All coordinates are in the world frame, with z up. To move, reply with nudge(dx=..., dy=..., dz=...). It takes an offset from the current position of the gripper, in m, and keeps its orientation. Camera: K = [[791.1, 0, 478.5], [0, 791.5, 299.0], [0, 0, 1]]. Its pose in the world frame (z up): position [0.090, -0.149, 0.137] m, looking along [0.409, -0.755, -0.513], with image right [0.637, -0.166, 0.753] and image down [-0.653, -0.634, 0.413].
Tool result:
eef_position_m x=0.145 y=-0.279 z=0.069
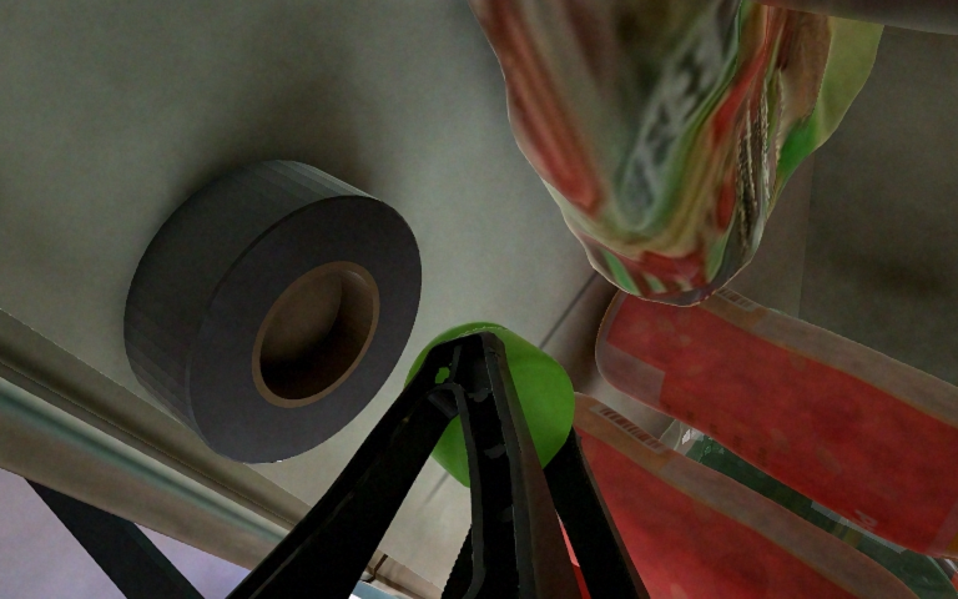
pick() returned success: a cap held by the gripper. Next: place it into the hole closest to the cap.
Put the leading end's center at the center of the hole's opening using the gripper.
nudge(dx=-0.008, dy=0.001, dz=-0.036)

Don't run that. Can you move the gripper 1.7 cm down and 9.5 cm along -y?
nudge(dx=0.000, dy=-0.095, dz=-0.017)
